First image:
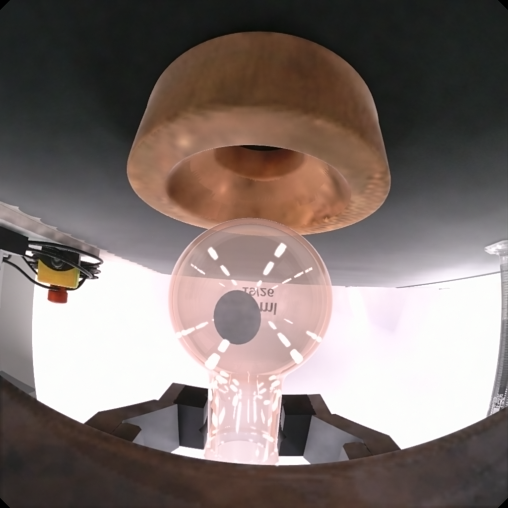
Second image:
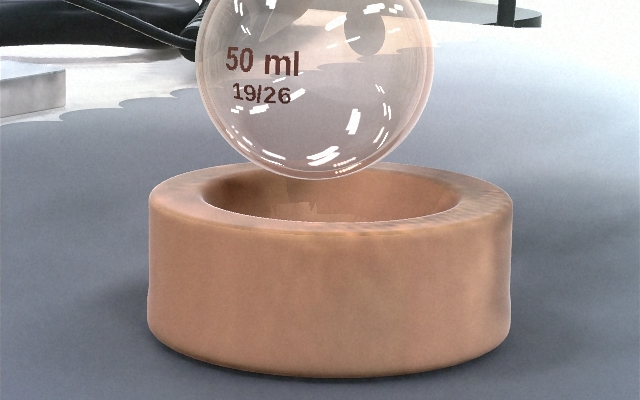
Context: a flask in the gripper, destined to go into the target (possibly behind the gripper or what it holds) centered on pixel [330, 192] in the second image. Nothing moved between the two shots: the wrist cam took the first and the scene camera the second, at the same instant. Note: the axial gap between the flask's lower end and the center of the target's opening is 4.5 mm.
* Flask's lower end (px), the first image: [254, 221]
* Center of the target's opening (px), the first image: [257, 201]
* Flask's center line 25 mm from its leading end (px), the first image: [250, 299]
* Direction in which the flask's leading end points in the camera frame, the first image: [0.05, -0.99, 0.16]
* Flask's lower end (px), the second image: [314, 176]
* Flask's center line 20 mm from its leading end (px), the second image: [314, 84]
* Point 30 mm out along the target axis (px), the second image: [333, 55]
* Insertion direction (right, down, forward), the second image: [-0.01, 0.98, 0.21]
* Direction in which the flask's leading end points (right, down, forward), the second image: [0.00, 0.97, 0.24]
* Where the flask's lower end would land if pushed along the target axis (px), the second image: [314, 197]
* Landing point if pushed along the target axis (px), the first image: [255, 209]
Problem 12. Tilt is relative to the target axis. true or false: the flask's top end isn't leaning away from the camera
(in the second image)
true
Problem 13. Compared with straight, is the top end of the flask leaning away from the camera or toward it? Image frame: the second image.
Toward
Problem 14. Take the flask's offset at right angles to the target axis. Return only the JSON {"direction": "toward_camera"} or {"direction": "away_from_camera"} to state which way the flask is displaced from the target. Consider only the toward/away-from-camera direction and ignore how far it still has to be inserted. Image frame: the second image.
{"direction": "toward_camera"}
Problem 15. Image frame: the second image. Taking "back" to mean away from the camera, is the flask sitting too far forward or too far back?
too far forward
